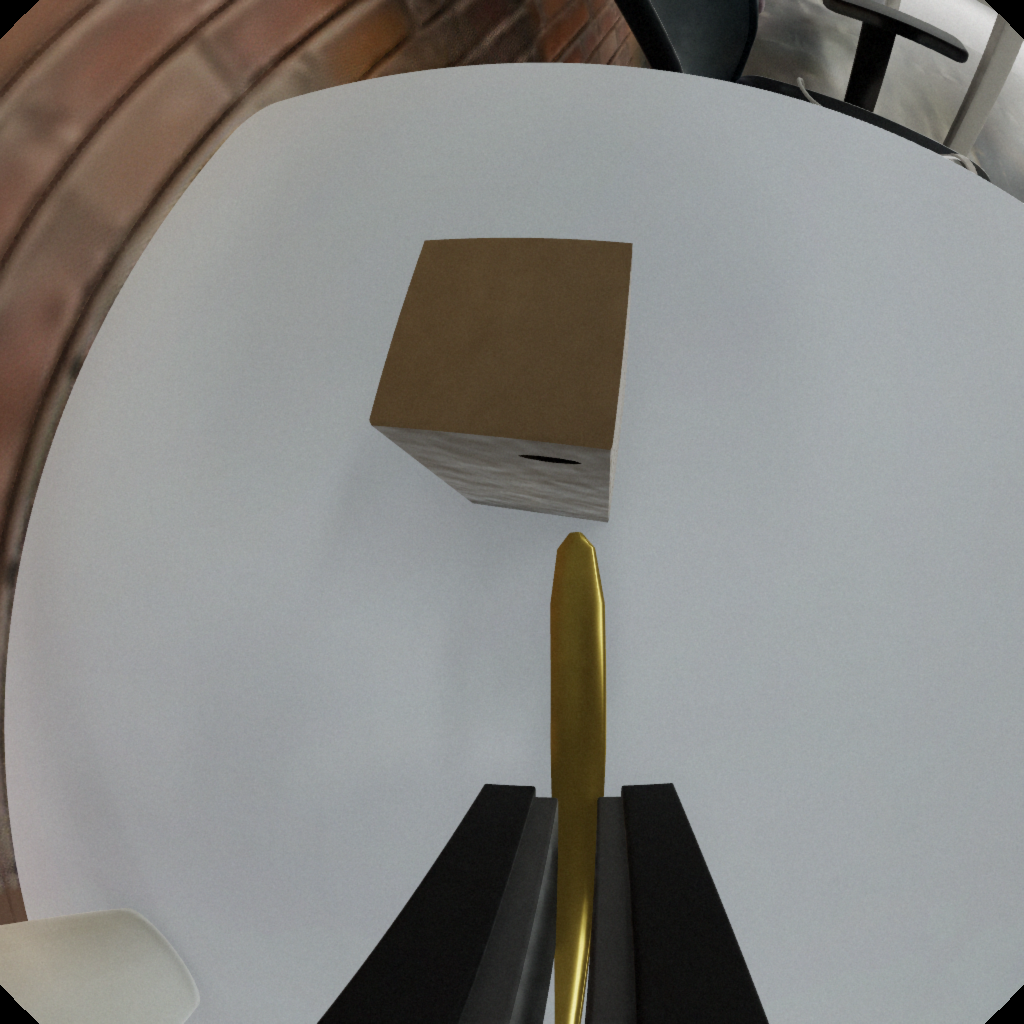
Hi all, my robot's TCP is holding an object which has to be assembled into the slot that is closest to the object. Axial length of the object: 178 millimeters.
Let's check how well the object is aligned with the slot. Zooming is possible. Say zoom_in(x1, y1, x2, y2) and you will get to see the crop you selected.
zoom_in(410, 320, 800, 710)
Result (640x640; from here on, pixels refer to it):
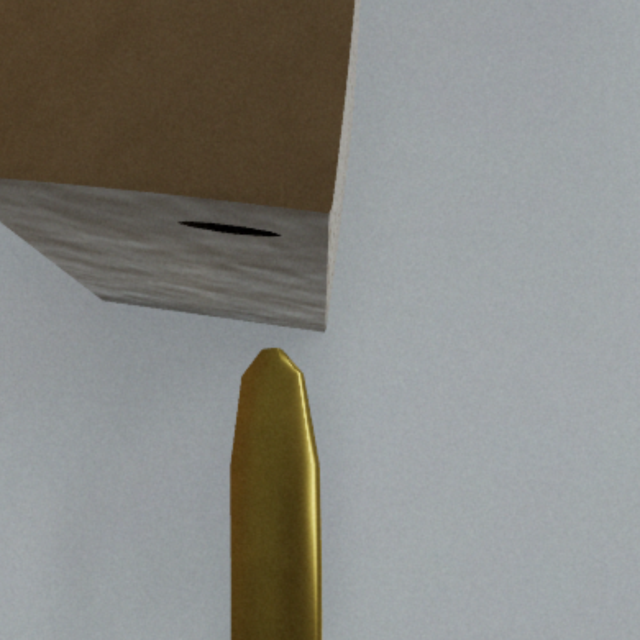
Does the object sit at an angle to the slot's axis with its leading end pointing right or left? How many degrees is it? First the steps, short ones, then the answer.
Leading end at x=271, y=349
20 mm back along its center line: x=276, y=609
If it were straight, that would be at x=227, y=604
The difference has a component of 48.7 px right
At about 13.07 px/mm, that's 48.7 / 13.07 = 3.7 mm
Its tail end leans asin(3.7 / 20) = 11° that way, so its leading end points left
=> left, 11°
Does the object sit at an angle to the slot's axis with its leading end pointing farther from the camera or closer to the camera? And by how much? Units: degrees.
farther, 2°
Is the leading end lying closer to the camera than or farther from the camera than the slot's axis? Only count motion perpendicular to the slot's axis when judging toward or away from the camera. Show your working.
Leading end at x=271, y=349, slot at x=229, y=229
Gap along the axis ≈ 7.4 mm
Pushed straight in, it lands at x=285, y=257
Its miss has a component of 19.4 px farther from the camera
Scale that way ≈ 3.42 px/mm
Offset = 19.4 / 3.42 = 5.7 mm
=> farther
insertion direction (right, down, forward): [0.17, -0.97, 0.15]
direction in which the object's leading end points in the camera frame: [-0.01, -0.98, 0.21]
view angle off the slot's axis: 74°
